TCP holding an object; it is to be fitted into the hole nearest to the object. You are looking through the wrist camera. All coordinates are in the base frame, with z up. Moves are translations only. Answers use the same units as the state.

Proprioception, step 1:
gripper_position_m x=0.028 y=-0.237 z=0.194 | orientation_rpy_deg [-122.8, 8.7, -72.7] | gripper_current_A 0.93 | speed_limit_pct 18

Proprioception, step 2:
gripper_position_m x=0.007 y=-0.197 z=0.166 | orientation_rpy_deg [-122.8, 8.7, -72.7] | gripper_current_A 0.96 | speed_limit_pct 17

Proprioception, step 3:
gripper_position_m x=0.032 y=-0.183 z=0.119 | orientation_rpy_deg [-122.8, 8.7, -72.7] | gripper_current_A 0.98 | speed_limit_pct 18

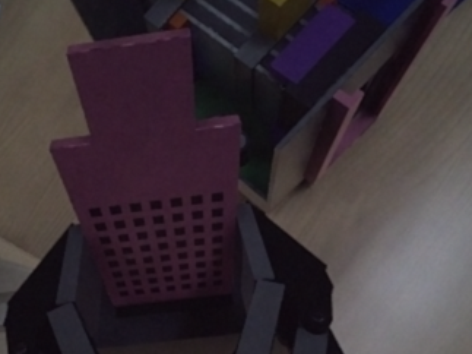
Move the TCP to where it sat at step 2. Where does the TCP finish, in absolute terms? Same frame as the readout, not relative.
x=0.007 y=-0.197 z=0.166
